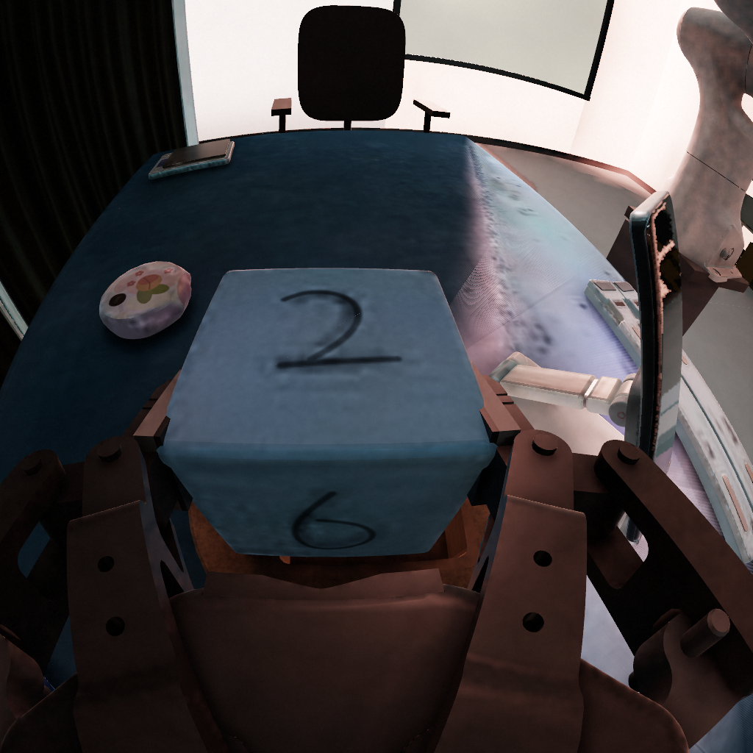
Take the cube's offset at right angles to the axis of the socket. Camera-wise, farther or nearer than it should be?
Nearer

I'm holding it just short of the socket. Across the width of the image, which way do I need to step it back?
To the right.

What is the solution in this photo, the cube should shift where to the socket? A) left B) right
B

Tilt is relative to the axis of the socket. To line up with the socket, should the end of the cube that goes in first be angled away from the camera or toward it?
away

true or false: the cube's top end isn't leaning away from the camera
false
